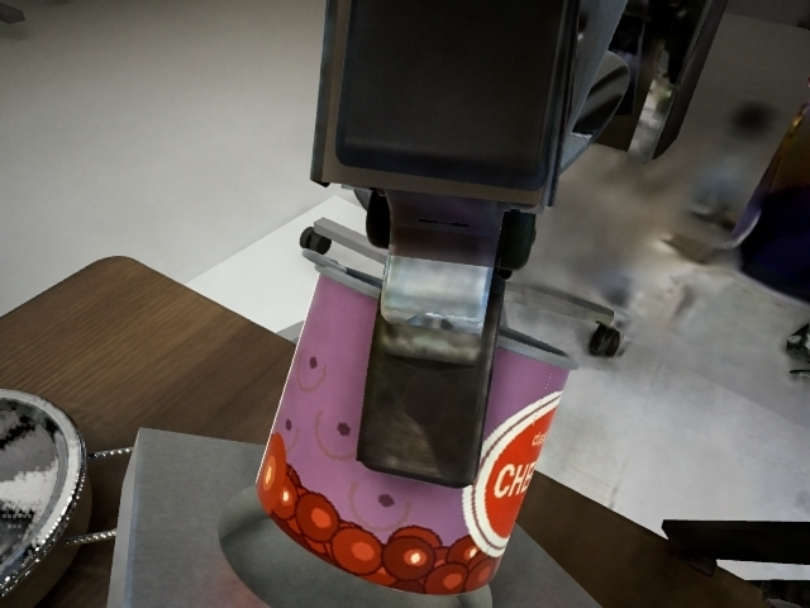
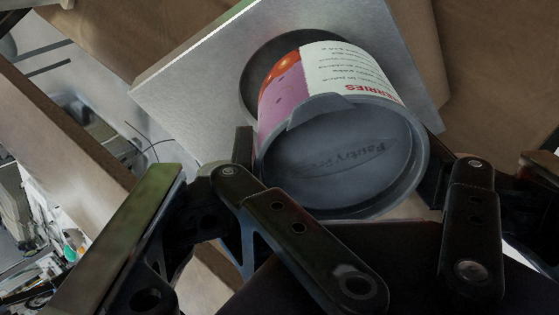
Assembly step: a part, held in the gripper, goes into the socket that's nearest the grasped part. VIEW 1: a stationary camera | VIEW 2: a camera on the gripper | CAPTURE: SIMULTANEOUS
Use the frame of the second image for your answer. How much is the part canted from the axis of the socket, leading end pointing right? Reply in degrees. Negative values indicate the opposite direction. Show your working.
Leading end at (321, 100)
50 mm back along its center line: (340, 169)
If it were straight, that would be at (337, 165)
The difference has a component of 1.9 px right
At about 2.64 px/mm, that's 1.9 / 2.64 = 0.7 mm
Its rear end leans asin(0.7 / 50) = 1° that way, so its leading end points left
Answer: -1

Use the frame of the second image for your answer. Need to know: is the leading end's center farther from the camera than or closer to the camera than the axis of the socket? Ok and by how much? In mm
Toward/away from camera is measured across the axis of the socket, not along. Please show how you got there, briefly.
The second image: leading end at (321, 100), socket at (304, 94)
The first image: leading end at (374, 516), socket at (358, 548)
Let g be the gap along the axis, d the offset away from the second image's camera, and s the offset to the right in the second image
s ≈ 7.5 mm
In the second image it looks 4.4 mm out along the axis: 0.49 g + 0.87 d - 0.04 s = 4.4
In the first image it looks 8.1 mm out along the axis: 0.88 g + 0.08 d + 0.46 s = 8.1
Solving: g = 5.1 mm, d = 2.6 mm
Answer: 2.6 mm farther
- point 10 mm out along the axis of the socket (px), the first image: (371, 508)
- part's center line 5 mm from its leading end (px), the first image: (382, 497)
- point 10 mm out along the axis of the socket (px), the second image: (306, 104)
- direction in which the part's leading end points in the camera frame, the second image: [-0.06, -0.65, 0.76]
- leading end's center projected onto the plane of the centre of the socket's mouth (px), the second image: (320, 95)
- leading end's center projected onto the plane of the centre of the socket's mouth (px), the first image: (368, 534)

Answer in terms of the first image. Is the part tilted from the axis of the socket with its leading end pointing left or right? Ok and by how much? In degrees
2° left

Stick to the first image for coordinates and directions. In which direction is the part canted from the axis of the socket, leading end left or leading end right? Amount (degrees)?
2° left
